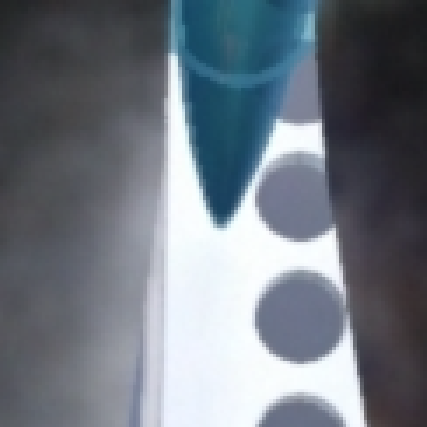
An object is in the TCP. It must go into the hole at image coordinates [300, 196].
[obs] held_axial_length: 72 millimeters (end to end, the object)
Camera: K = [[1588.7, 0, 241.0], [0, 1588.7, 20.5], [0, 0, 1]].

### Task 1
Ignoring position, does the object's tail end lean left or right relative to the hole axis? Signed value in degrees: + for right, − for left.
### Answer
1.1
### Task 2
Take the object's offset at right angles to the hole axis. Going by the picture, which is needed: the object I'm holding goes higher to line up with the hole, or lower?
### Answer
higher
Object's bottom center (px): (221, 220)
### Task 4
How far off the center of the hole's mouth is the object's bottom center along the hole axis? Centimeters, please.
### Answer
Unclear when looking along the axis: roughly 0 to 1.2 cm. A side view would settle it.
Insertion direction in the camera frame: [-0.01, 0.34, 0.94]
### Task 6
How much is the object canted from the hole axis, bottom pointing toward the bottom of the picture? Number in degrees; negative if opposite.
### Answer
0.1
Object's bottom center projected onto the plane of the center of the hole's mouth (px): (221, 227)
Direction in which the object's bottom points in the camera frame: [-0.03, 0.34, 0.94]
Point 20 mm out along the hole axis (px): (312, 134)
